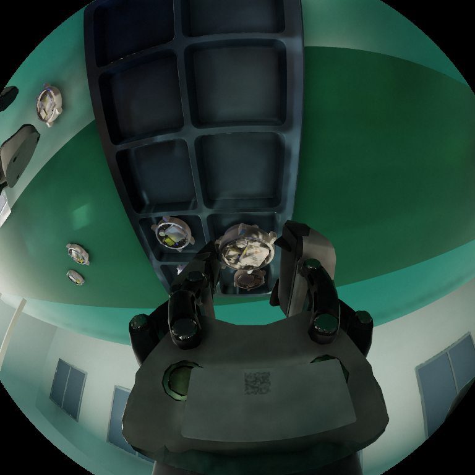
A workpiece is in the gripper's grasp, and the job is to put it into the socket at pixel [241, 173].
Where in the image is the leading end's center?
[246, 244]
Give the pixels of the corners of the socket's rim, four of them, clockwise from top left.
[193, 136], [285, 132], [280, 207], [204, 209]
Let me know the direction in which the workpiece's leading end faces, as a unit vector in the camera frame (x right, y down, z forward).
[0.00, -0.72, 0.69]
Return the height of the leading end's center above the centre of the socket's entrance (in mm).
38.9
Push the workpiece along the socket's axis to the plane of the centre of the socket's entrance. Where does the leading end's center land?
[245, 212]
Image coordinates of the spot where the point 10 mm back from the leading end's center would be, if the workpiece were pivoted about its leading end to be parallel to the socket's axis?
[246, 255]
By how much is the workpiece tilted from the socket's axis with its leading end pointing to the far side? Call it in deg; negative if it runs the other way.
-4.6
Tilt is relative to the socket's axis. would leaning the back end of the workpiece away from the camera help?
no
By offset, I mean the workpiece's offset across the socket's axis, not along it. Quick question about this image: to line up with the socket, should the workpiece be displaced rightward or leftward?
It should be displaced leftward.
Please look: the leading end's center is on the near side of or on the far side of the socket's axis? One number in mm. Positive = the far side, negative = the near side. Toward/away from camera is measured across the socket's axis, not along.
35.6
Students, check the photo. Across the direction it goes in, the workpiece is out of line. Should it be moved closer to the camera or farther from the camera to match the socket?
Closer
